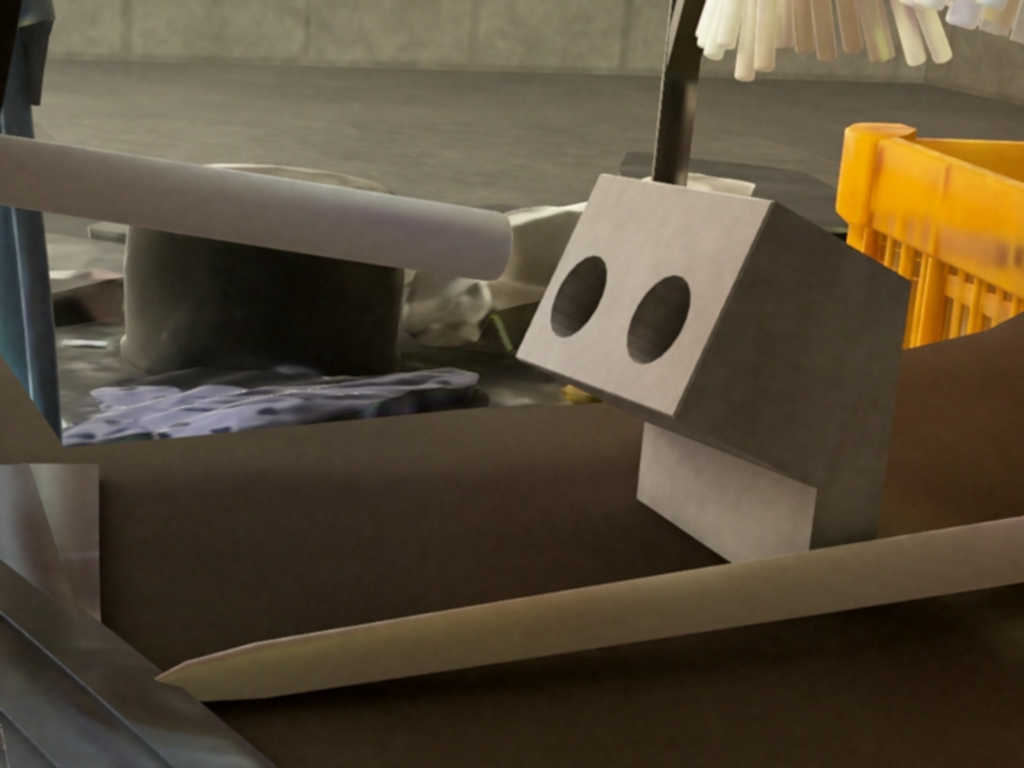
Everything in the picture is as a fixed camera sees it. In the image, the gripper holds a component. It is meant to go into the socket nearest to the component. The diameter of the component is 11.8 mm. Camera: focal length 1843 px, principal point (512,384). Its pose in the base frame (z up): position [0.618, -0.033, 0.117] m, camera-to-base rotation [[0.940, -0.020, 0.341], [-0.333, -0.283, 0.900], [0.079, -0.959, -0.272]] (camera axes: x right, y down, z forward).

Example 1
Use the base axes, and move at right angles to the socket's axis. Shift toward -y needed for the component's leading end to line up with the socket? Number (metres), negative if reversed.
-0.0019
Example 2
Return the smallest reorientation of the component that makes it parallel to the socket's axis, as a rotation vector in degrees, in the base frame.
[2, 18, 7]
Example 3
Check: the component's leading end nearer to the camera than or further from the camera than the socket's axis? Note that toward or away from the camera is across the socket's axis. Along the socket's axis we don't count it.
Nearer
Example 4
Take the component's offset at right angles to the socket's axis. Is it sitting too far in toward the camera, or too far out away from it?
Too far in toward the camera
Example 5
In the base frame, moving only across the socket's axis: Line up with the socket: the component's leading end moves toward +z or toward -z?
+z
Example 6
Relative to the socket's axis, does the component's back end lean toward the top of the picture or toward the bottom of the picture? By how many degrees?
18 degrees down
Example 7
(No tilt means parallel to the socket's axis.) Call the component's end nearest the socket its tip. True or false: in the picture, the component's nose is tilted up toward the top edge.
True
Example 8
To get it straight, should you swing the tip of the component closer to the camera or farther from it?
farther
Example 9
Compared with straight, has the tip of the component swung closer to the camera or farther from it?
closer
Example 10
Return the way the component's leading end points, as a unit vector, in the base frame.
[0.99, -0.08, -0.13]
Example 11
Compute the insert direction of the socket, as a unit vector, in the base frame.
[0.90, 0.05, -0.43]
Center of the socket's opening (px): (658,319)
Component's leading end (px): (504,248)
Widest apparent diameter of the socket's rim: 98 px
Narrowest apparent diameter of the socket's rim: 51 px
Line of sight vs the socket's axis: 59 degrees
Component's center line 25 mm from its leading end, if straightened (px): (380,183)
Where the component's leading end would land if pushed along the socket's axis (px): (659,329)
